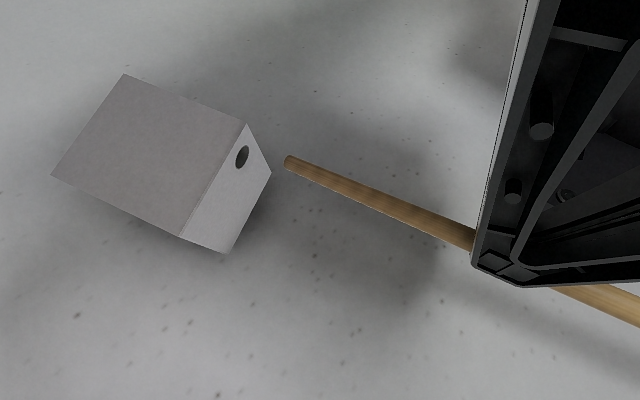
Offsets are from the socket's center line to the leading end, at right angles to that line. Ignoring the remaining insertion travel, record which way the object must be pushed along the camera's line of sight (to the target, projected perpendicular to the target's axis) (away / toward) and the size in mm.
Toward, 4.4 mm

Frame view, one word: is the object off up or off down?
up
